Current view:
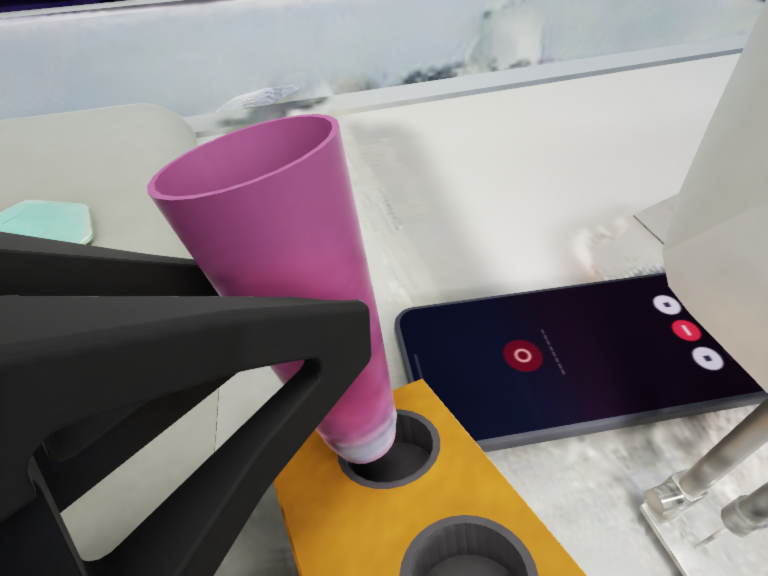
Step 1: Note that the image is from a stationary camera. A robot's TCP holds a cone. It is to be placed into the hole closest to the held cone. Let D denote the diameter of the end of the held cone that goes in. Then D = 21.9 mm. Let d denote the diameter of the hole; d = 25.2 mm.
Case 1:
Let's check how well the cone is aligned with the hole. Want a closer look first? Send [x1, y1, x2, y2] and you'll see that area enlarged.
[140, 140, 570, 570]
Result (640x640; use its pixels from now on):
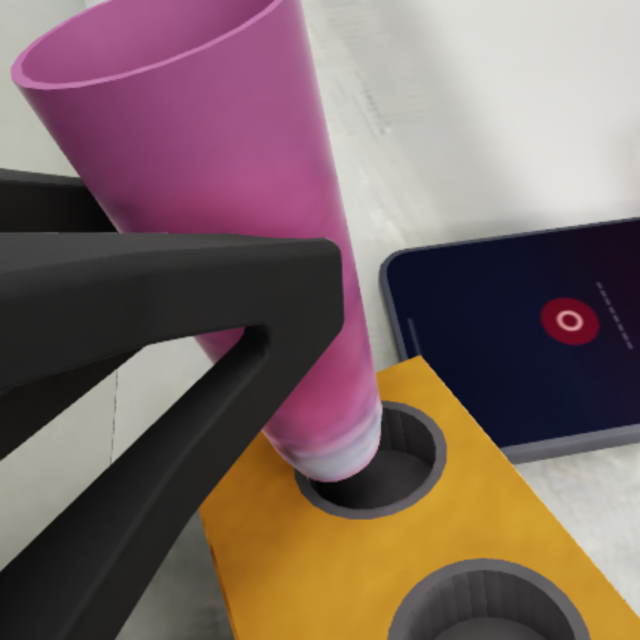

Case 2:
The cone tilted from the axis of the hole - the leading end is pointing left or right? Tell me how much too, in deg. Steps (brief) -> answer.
Leading end at [336, 442]
50 mm back along its center line: [248, 236]
If it were straight, that would be at [284, 209]
The difference has a component of 39.1 px left
At about 6.57 px/mm, that's 39.1 / 6.57 = 6.0 mm
Its rear end leans asin(6.0 / 50) = 7° that way, so its leading end points right
Answer: right, 7°

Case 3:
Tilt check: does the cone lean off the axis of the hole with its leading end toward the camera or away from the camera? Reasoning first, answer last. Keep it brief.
If it were straight, the cone would be seen about 46° from end-on
It's seen about 41° from end-on
Its rear end leans 46 - 41 = 5° toward the camera, so its leading end points away from the camera
Answer: away

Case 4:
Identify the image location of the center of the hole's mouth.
[369, 454]

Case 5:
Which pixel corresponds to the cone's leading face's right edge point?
[381, 428]

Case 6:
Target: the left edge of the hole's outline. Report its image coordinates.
[304, 470]

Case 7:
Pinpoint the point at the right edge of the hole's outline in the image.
[434, 439]

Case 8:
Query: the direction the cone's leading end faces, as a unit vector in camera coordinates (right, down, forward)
[0.24, 0.79, 0.56]

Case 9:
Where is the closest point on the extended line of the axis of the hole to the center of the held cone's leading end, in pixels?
[366, 437]

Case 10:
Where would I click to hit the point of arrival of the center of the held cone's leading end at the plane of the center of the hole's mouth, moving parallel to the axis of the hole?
[340, 459]
